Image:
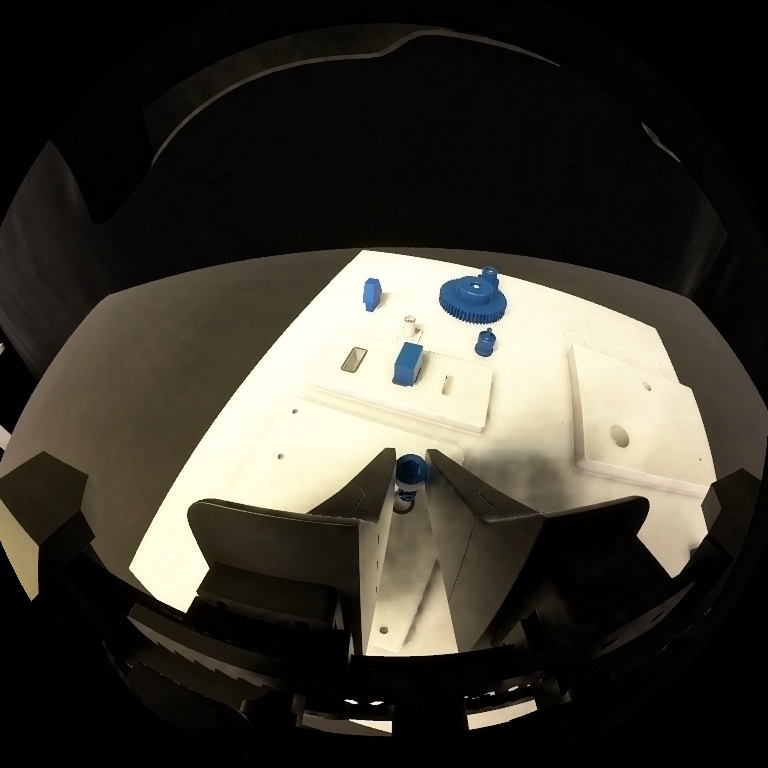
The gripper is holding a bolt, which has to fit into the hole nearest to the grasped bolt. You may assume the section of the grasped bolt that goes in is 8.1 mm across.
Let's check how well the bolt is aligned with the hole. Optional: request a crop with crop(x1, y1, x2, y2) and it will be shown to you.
crop(350, 440, 450, 540)
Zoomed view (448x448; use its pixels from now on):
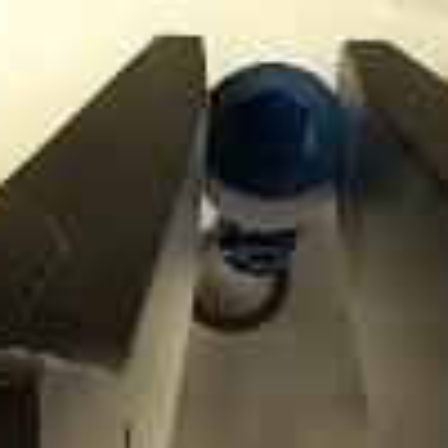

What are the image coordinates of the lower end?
(256, 237)

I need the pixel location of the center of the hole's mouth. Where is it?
(232, 277)

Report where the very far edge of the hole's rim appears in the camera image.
(237, 240)

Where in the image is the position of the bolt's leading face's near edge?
(251, 275)

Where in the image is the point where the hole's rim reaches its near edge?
(226, 316)

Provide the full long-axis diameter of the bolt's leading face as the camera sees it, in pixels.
82 px

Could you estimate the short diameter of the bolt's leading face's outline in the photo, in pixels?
75 px

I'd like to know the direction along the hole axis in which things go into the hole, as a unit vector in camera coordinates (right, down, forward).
[0.03, 0.63, 0.77]

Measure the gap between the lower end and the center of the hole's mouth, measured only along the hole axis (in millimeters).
10.9 mm

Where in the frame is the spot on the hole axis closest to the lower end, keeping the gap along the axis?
(235, 249)

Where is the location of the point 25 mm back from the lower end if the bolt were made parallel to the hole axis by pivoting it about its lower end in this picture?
(270, 148)

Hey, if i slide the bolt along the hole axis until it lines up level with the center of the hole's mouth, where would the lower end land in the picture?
(251, 267)

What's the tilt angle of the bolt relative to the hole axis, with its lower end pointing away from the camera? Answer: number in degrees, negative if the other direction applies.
-1

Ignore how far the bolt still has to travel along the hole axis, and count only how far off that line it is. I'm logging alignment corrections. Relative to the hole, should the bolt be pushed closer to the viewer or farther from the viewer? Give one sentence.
It should be pushed closer to the viewer.

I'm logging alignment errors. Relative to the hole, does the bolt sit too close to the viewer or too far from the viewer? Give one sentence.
It sits too far from the viewer.
